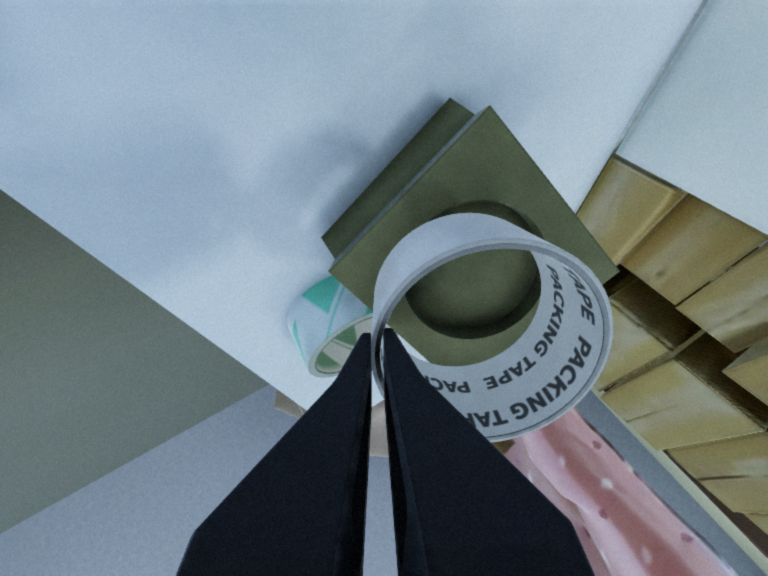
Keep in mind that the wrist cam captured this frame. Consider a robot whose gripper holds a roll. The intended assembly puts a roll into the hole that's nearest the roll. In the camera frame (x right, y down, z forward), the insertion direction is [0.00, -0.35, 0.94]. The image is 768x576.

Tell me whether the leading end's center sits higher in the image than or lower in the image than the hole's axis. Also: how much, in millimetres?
lower, 1.7 mm
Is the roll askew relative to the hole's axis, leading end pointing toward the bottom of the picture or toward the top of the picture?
up
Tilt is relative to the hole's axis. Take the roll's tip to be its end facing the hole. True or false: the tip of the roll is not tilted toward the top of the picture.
False
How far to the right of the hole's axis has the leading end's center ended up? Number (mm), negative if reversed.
-16.0
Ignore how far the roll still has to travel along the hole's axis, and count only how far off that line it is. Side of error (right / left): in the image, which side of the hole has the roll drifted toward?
Left
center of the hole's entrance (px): (475, 275)
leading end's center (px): (460, 300)
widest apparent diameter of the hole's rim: 150 px
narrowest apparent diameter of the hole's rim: 134 px
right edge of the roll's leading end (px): (546, 300)
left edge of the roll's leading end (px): (373, 300)
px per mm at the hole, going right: 1.7
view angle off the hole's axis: 24°
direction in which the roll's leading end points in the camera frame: [0.00, -0.38, 0.92]
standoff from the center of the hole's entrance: 33.6 mm
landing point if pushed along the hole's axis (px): (447, 277)
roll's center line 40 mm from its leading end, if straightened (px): (485, 342)
